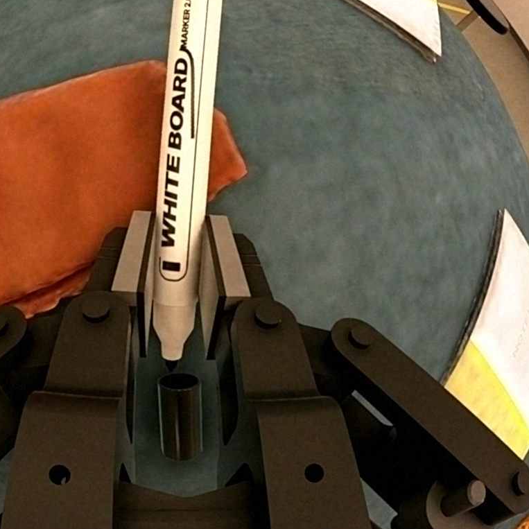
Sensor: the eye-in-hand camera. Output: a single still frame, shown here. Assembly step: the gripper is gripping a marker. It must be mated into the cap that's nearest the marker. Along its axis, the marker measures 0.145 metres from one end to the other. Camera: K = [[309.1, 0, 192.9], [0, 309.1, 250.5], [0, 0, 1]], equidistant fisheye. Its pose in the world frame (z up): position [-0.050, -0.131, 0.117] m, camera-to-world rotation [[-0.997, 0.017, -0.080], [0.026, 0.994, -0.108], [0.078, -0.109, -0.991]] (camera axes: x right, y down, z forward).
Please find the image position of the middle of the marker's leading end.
(171, 370)

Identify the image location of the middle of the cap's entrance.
(179, 380)

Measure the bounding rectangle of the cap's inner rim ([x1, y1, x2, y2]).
[160, 373, 197, 388]

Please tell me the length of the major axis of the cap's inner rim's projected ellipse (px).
37

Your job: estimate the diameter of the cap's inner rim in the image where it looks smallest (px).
15

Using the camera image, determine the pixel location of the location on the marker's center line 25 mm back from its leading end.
(174, 302)

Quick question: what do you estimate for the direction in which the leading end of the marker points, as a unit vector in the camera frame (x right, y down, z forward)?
[-0.07, 0.98, 0.19]

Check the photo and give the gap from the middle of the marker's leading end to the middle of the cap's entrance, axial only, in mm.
5.1

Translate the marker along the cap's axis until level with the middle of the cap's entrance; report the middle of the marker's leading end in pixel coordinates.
(171, 383)

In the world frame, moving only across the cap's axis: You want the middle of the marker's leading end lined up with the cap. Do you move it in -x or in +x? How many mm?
2.6 mm -x

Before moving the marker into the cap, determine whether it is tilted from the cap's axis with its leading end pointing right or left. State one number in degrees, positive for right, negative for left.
-4

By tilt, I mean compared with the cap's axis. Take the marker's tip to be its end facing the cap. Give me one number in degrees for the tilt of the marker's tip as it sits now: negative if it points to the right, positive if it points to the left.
+4°

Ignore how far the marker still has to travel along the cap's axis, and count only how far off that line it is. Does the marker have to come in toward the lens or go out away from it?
out

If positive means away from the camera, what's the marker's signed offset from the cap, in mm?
-2.1 mm

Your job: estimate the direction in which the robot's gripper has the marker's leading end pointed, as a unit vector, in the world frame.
[0.07, 0.95, -0.30]

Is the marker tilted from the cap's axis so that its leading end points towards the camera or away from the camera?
Away

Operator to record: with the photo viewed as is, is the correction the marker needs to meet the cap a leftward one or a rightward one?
Rightward
